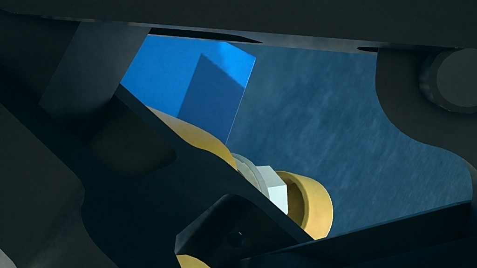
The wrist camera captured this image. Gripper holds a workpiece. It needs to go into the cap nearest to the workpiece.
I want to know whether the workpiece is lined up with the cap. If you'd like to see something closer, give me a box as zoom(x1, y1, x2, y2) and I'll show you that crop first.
zoom(210, 108, 370, 268)
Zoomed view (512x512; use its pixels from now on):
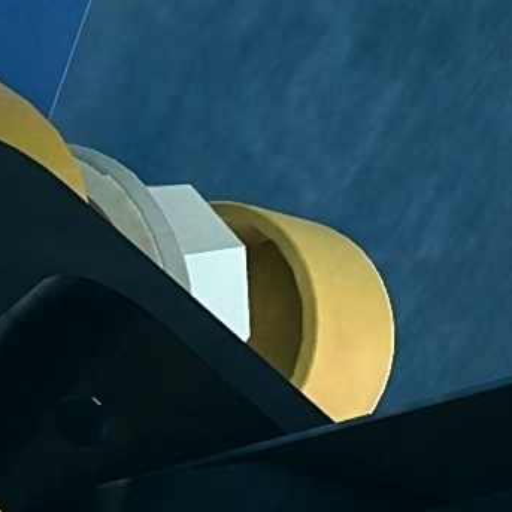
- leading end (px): (160,288)
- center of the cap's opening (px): (209,325)
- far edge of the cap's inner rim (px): (125,311)
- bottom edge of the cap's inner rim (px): (192,437)
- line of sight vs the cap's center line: 37 degrees
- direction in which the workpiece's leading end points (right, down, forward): [0.63, 0.01, 0.77]
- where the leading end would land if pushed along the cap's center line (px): (229,300)

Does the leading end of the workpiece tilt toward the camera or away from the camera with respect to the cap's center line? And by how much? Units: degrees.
away, 3 degrees

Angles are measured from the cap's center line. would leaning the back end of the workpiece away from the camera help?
yes

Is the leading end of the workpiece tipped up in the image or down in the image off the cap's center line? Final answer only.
up

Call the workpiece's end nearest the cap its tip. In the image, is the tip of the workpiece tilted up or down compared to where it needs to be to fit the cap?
up

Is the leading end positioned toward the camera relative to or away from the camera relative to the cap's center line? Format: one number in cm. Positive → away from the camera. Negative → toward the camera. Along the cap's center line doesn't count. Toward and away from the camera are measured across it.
-0.24
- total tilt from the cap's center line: 12 degrees
